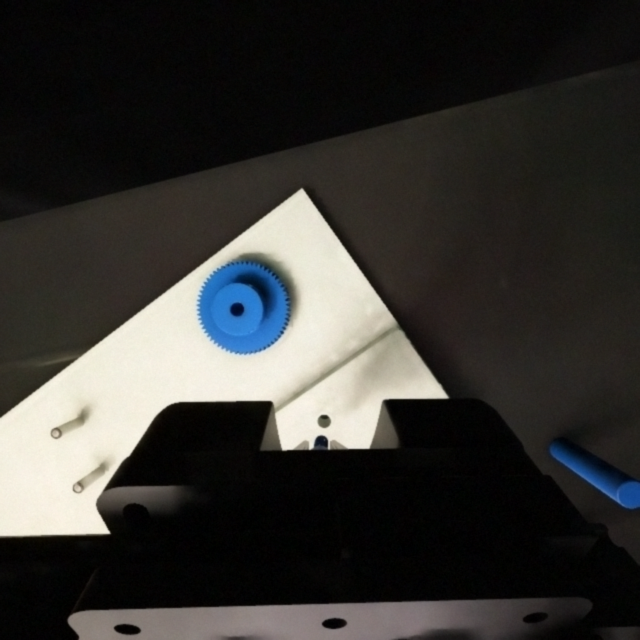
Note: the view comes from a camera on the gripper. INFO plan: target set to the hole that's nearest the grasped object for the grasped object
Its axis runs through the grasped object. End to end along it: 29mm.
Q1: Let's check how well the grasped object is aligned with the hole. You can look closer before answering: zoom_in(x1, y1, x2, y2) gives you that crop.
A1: zoom_in(280, 380, 380, 480)
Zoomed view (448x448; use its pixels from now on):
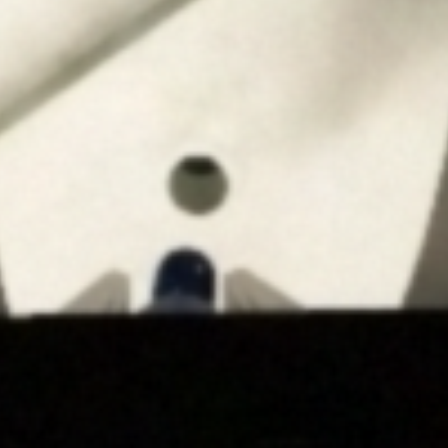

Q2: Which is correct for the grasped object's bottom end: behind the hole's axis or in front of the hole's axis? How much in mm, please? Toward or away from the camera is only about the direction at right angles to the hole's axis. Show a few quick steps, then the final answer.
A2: Leading end at (185, 277), hole at (198, 185)
Gap along the axis ≈ 19.7 mm
Pushed straight in, it lands at (191, 211)
Its miss has a component of 26.7 px away from the viewer
Scale that way ≈ 6.61 px/mm
Offset = 26.7 / 6.61 = 4.0 mm
Answer: 4.0 mm behind

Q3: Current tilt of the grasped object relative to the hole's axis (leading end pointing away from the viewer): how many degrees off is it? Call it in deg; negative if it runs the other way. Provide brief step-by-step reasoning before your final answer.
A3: If it were straight, the grasped object would be seen about 27° from end-on
It's seen about 22° from end-on
Its rear end leans 27 - 22 = 5° toward the viewer, so its leading end points away from the viewer
Answer: +5

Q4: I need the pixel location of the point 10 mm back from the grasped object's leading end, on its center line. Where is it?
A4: (182, 309)

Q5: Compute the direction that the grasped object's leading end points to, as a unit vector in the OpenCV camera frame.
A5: [0.04, 0.02, 1.00]

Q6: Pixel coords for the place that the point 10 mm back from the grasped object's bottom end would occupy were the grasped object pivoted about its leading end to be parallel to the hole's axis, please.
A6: (182, 316)

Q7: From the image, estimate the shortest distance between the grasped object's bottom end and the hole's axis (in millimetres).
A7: 4.1
